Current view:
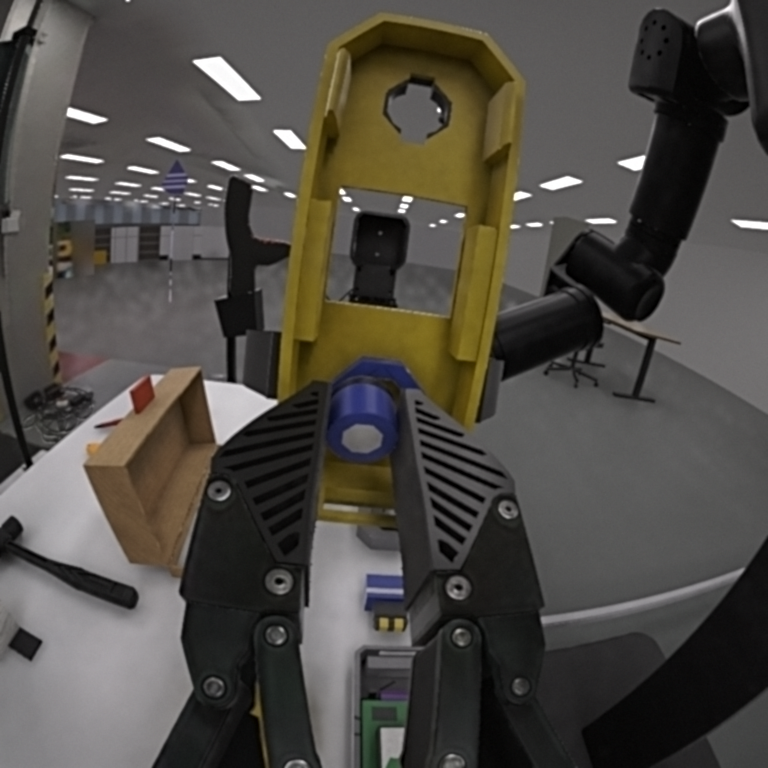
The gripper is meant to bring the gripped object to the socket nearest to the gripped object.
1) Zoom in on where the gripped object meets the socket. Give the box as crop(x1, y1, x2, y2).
crop(250, 290, 440, 480)
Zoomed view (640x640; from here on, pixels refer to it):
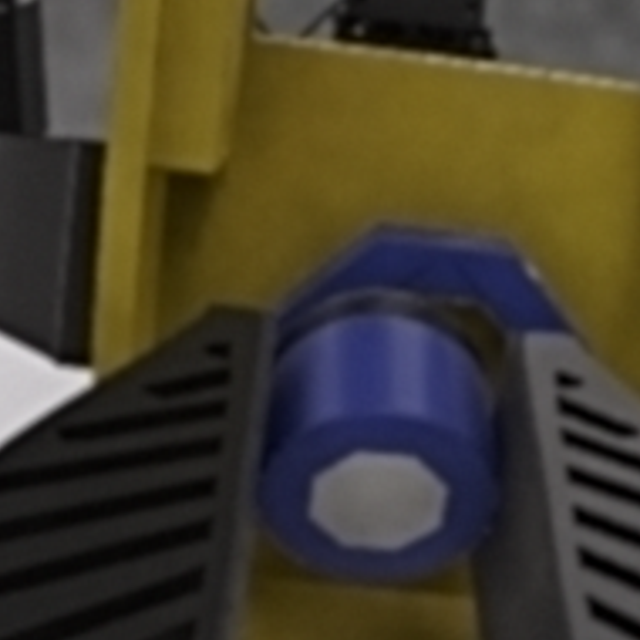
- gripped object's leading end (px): [375, 366]
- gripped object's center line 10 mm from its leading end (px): [376, 432]
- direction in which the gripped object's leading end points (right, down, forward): [-0.05, -0.60, 0.80]
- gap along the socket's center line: 1.0 cm
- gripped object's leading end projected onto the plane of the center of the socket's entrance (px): [374, 336]
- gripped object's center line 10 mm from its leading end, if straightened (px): [377, 400]
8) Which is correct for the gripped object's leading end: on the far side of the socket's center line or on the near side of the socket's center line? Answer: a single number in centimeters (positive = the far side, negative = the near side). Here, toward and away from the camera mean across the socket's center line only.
-0.8
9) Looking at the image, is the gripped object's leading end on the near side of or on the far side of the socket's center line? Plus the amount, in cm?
0.8 cm to the near side
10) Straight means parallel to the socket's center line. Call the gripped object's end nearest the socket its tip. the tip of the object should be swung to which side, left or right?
left
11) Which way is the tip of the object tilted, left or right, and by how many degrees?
Right, 2.2 degrees
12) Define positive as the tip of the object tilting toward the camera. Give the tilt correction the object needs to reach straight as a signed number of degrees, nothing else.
-20.3
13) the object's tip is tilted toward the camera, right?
yes
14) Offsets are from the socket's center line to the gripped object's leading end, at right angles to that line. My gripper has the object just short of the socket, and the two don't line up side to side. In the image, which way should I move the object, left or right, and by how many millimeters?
Right, 5 mm
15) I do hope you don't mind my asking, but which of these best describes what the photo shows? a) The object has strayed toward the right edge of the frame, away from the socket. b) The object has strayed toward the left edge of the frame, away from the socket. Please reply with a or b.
b
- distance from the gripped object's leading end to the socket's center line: 0.9 cm
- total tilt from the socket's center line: 20.4 deg
